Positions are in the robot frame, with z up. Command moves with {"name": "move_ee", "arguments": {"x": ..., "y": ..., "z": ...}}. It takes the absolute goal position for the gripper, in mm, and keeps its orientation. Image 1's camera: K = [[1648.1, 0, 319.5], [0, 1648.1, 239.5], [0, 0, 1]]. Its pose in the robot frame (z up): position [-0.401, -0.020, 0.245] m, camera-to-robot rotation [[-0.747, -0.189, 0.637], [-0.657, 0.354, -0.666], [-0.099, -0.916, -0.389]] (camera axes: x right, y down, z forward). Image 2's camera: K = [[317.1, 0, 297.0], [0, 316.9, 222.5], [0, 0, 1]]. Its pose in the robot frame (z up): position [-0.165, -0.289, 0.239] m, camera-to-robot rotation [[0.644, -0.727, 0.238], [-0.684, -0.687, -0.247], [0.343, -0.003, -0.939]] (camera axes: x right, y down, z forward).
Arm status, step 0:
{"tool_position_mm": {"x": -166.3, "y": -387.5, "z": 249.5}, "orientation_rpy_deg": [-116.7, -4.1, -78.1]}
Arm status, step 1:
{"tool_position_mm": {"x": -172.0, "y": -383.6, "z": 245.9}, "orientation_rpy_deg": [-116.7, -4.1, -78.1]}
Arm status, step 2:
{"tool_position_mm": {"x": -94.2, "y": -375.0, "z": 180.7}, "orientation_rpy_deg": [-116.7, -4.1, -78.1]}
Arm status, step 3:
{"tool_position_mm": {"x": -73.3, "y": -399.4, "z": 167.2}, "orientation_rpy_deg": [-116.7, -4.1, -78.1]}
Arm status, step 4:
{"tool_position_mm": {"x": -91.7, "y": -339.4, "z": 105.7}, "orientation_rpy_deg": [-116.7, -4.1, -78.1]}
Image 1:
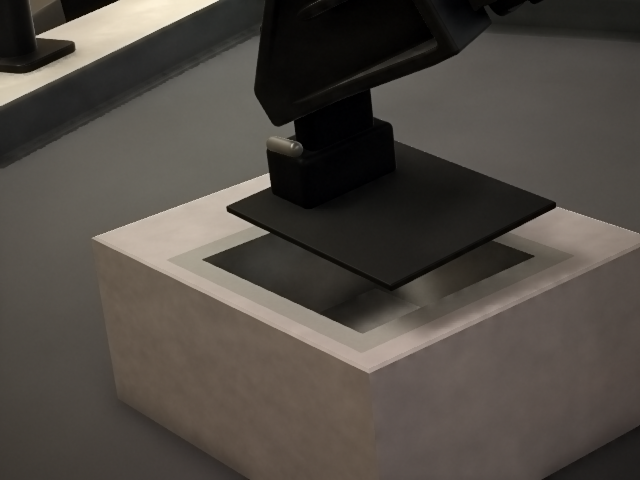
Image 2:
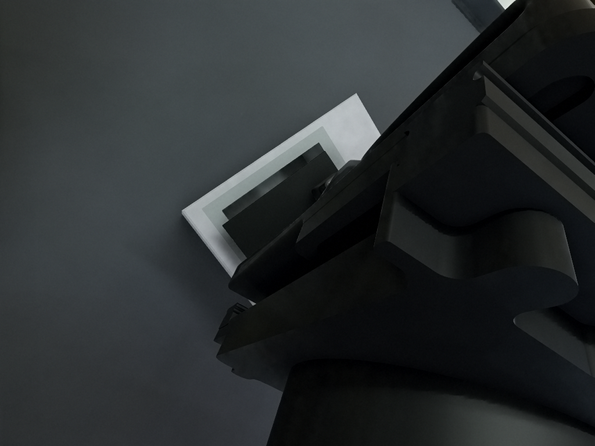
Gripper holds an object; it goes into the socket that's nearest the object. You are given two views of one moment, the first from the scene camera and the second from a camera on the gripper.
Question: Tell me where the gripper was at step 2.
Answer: {"x": -94.2, "y": -375.0, "z": 180.7}
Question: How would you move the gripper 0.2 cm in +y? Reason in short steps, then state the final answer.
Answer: Now at {"x": -91.7, "y": -339.4, "z": 105.7}
Move by {"x": 0.0, "y": 2.0, "z": 0.0}
x: -91.7 + 0.0 = -91.7
y: -339.4 + 2.0 = -337.4
z: 105.7 + 0.0 = 105.7
Answer: {"name": "move_ee", "arguments": {"x": -91.7, "y": -337.4, "z": 105.7}}
